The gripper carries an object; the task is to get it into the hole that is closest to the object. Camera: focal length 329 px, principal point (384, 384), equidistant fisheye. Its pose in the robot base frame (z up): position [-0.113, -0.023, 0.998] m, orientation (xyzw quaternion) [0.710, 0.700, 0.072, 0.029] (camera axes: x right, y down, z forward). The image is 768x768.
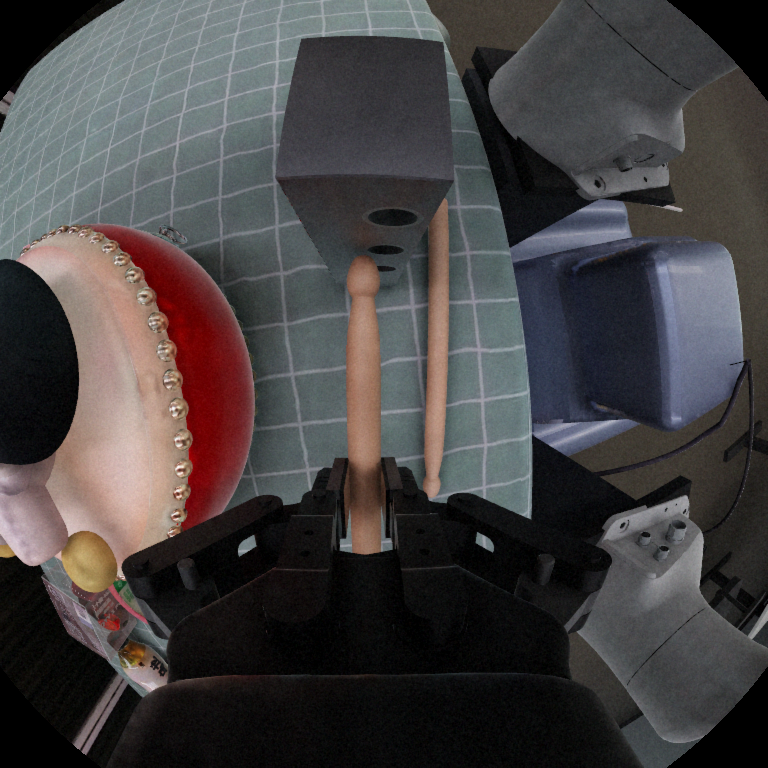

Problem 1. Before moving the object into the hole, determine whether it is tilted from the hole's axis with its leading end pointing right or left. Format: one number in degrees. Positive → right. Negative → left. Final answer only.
-1.0
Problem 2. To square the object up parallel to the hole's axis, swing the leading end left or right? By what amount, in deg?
1.0° right
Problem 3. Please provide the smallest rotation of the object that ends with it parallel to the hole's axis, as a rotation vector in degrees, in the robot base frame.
[0, -1, -1]
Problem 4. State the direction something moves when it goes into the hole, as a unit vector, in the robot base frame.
[-1.00, 0.03, 0.00]
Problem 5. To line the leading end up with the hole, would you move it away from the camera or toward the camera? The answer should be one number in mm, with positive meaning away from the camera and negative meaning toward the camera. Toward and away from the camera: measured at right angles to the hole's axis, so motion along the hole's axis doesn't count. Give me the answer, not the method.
0.6
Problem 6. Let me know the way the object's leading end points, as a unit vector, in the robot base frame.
[-1.00, 0.01, 0.01]
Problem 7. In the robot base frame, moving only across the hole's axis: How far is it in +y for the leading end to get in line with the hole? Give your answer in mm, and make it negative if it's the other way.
9.5
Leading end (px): (363, 255)
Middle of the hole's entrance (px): (385, 250)
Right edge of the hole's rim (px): (403, 250)
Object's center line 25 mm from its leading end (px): (363, 312)
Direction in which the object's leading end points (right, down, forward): [0.00, -0.99, -0.15]
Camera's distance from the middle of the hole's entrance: 14.7 cm
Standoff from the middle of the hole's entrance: 2.9 mm
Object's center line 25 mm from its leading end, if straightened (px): (362, 312)
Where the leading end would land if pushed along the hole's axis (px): (363, 249)
